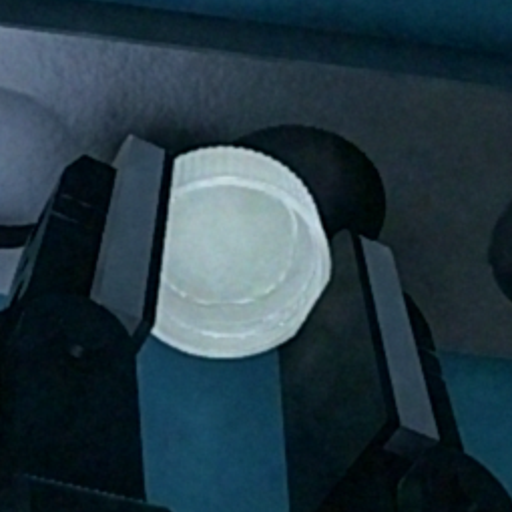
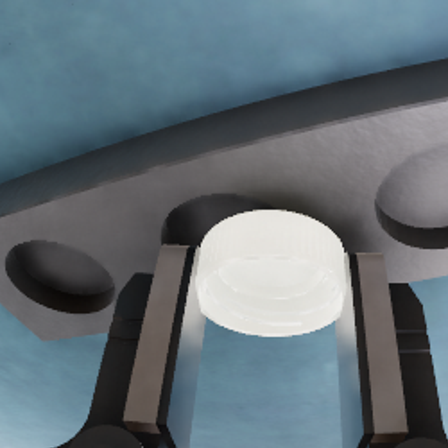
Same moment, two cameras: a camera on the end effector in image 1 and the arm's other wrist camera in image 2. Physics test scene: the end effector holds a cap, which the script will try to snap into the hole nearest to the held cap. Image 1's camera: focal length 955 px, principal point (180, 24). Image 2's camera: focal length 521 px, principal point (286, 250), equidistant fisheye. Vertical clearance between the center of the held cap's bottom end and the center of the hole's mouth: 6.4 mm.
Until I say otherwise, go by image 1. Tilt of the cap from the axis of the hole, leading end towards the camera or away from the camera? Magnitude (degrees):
away, 4 deg
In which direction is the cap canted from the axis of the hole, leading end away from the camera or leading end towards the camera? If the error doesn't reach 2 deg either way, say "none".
away
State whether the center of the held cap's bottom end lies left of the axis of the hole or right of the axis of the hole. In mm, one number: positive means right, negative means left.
-11
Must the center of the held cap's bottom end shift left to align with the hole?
no
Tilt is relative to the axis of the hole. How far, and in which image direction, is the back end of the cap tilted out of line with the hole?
3° to the right
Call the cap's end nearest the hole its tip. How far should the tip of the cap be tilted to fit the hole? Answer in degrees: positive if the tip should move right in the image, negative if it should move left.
+3°
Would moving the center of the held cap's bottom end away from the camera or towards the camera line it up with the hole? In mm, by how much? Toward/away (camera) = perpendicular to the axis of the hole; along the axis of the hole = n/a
away, 1 mm
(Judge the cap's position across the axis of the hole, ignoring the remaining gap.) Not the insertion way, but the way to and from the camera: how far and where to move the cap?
1 mm farther from the camera
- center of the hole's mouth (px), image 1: (289, 208)
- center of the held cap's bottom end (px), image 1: (222, 230)
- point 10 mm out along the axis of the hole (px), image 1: (293, 247)
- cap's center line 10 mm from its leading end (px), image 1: (224, 267)
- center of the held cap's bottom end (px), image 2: (272, 254)
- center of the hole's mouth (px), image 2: (228, 244)
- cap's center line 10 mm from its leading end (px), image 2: (270, 296)
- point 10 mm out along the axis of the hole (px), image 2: (225, 281)
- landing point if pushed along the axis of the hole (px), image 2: (273, 231)
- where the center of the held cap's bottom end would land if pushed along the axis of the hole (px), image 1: (222, 206)
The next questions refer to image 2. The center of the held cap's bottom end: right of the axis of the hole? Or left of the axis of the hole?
right
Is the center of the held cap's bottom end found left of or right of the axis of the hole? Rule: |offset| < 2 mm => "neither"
right
